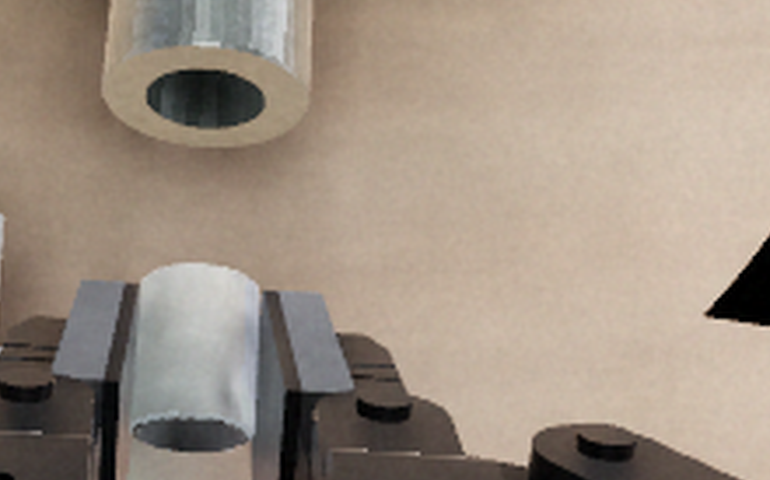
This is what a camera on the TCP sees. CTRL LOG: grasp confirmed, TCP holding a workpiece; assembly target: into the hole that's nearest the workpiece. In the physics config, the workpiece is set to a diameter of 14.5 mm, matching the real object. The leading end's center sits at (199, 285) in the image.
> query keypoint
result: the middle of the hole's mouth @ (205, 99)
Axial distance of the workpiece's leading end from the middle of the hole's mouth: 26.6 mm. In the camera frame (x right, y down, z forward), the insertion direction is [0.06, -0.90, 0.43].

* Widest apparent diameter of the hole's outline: 121 px
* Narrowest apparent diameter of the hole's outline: 60 px
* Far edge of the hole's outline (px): (203, 128)
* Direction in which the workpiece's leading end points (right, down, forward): [0.05, -0.89, 0.45]
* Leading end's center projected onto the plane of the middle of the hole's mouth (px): (212, 92)

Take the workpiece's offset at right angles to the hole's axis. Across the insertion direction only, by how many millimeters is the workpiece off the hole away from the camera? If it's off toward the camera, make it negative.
-1.9 mm

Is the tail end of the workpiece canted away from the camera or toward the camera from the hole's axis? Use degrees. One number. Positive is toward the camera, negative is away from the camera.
1.0

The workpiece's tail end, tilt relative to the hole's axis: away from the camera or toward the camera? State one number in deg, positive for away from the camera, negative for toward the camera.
-1.0

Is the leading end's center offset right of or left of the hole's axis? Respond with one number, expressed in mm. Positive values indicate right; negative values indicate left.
0.9

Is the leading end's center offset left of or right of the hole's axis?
Right
